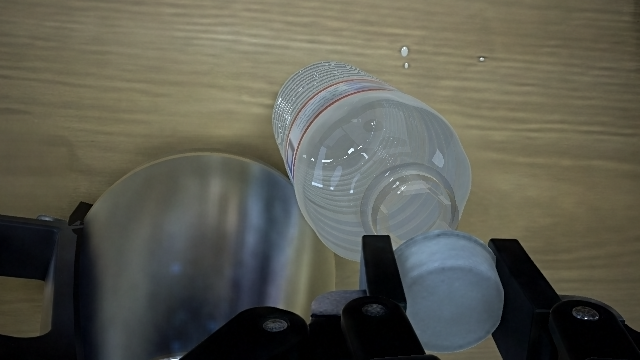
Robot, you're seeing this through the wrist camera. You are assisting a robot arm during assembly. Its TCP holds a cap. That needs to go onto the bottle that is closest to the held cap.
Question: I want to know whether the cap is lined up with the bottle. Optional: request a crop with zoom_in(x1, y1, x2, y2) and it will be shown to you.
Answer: zoom_in(280, 100, 540, 360)
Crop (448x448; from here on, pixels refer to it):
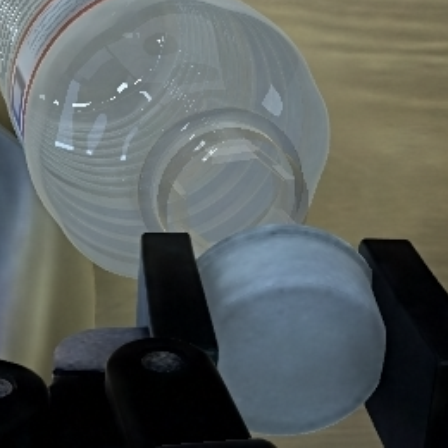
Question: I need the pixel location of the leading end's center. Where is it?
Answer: (274, 309)
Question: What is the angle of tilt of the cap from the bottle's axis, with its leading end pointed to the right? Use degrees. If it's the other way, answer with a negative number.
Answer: +7
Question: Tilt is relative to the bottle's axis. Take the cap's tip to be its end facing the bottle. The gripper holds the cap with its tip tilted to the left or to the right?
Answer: The tip is tilted to the right.
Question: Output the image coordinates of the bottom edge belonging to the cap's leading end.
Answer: (266, 388)
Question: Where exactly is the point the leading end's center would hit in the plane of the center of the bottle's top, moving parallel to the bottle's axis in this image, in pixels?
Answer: (210, 223)
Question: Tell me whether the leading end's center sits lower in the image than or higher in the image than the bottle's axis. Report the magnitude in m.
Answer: 0.002 m lower
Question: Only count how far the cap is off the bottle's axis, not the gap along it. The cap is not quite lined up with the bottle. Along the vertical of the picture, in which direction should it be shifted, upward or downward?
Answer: Upward
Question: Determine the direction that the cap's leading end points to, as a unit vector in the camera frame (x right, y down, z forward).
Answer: [0.00, -0.47, 0.88]
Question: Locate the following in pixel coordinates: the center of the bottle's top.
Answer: (238, 209)
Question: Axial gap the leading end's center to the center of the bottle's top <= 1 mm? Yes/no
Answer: No
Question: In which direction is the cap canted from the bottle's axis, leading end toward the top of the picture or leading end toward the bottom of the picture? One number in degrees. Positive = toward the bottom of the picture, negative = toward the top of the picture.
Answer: -13
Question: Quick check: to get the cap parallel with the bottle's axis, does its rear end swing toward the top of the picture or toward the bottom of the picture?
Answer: Up
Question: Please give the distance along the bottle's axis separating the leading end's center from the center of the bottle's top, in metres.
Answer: 0.037
